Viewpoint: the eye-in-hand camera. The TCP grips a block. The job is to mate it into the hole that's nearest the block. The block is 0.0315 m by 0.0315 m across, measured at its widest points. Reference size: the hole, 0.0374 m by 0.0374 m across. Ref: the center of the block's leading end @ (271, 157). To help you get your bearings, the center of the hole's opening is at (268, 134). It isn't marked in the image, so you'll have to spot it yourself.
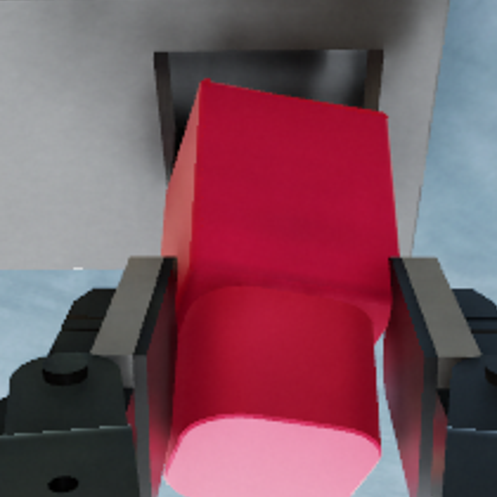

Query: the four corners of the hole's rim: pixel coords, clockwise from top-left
(152, 51), (384, 49), (369, 206), (169, 208)
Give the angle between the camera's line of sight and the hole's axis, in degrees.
43
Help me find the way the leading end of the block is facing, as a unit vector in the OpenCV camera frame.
[0.02, -0.78, 0.62]
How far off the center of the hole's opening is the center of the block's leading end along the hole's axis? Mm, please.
4.0 mm
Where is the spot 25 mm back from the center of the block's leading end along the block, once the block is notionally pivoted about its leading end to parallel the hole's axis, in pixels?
(272, 269)
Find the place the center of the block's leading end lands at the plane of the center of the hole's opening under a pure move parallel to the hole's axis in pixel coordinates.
(271, 141)
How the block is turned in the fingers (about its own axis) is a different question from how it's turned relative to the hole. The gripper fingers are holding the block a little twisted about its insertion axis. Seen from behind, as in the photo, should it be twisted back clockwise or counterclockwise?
Counterclockwise
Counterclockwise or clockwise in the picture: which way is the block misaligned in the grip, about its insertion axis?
clockwise
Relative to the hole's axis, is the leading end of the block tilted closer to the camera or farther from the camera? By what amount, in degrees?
4° closer
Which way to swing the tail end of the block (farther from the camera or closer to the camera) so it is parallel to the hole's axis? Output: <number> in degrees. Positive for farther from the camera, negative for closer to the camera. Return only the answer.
-4
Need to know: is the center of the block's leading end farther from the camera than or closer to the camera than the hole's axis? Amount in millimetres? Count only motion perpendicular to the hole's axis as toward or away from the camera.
1.5 mm farther
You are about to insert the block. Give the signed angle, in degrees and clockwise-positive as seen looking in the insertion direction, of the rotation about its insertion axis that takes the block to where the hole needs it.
-15°
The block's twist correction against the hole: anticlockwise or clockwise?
The twist correction is anticlockwise.
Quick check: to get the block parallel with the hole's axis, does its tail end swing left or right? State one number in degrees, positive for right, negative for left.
1
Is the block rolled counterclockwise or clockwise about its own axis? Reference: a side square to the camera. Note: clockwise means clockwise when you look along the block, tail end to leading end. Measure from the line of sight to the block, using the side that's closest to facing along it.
Clockwise
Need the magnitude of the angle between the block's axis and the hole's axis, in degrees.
4
